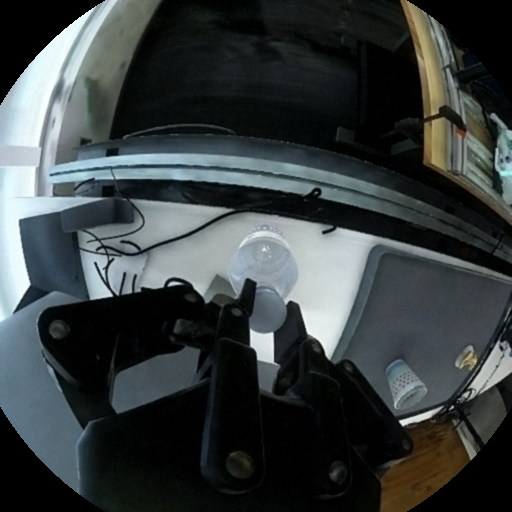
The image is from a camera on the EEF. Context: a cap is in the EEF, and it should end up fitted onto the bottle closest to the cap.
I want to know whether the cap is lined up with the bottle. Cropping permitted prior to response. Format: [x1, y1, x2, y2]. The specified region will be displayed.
[210, 240, 310, 340]
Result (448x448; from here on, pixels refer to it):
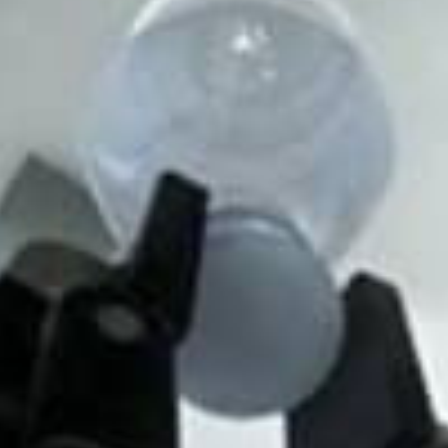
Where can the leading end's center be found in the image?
(232, 300)
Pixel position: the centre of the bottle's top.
(236, 219)
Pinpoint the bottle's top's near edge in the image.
(239, 156)
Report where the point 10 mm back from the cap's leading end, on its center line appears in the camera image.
(242, 317)
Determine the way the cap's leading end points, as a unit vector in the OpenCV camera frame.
[-0.10, 0.01, 0.99]
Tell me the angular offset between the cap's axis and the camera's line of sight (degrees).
15.5
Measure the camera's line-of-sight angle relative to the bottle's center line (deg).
24.7
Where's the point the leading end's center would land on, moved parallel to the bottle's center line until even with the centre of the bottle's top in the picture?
(237, 210)
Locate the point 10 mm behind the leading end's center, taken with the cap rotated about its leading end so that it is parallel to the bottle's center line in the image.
(230, 336)
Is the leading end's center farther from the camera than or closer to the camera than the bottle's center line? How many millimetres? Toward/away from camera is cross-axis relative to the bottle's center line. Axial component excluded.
1.6 mm closer
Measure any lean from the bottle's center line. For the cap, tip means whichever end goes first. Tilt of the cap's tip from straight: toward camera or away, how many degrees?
Away, 16.7°
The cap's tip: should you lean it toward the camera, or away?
toward
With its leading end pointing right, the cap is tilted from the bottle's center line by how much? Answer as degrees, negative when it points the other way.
-8.3
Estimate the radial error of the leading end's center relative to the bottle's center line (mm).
1.6
